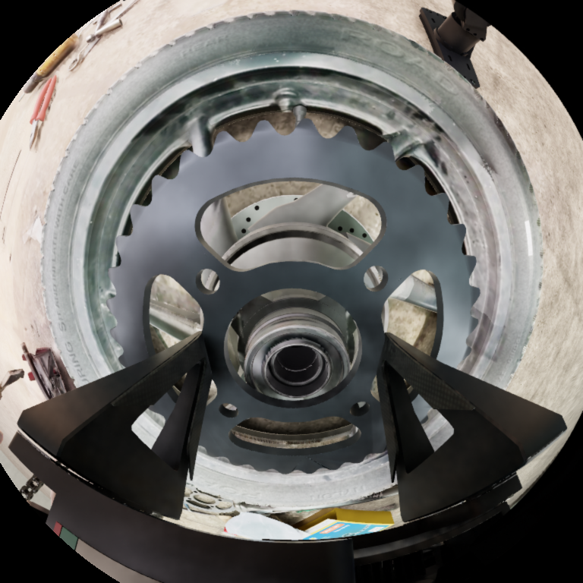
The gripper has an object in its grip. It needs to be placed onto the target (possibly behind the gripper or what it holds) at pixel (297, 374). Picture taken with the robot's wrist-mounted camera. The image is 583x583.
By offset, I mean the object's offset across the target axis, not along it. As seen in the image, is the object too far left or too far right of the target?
Too far left

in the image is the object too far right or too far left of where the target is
too far left

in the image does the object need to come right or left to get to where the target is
right

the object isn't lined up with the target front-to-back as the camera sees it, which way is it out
forward, toward the camera
